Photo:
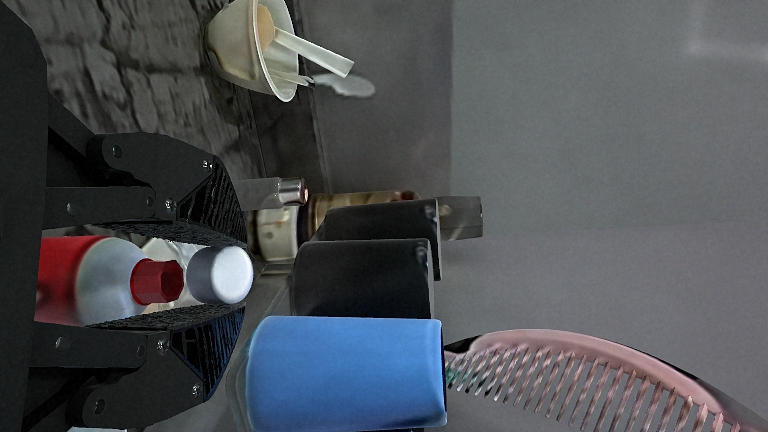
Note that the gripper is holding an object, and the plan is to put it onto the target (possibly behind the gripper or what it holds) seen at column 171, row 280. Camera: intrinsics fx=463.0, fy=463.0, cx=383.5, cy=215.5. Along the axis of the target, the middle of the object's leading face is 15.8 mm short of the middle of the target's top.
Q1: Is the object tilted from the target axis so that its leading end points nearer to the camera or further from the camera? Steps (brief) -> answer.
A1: If it were straight, the object would be seen about 60° from end-on
It's seen about 43° from end-on
Its back end leans 60 - 43 = 17° nearer to the camera, so its leading end points further from the camera
So: further
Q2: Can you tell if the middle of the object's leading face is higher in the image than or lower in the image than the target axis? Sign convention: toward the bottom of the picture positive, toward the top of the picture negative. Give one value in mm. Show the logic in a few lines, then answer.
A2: Leading end at [207, 275], target at [171, 280]
Gap along the axis ≈ 15.8 mm
Pushed straight on, it lands at [171, 276]
Its miss has a component of 4.2 px toward the top of the picture
Scale that way ≈ 2.45 px/mm
Offset = 4.2 / 2.45 = 1.7 mm
So: -1.7
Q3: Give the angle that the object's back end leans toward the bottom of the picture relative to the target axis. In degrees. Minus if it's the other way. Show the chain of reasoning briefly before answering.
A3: Leading end at [207, 275]
10 mm back along its center line: [225, 274]
If it were straight, that would be at [230, 274]
The difference has a component of 0.3 px toward the bottom of the picture
At about 2.52 px/mm, that's 0.3 / 2.52 = 0.1 mm
Its back end leans asin(0.1 / 10) = 1° that way, so its leading end points toward the top of the picture
So: 1
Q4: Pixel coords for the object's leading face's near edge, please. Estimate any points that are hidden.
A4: [183, 275]
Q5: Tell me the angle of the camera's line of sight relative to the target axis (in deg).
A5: 56
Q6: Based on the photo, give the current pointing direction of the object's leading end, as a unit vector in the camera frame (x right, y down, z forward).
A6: [-0.90, 0.07, 0.43]
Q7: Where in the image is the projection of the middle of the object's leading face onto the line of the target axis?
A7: [207, 279]
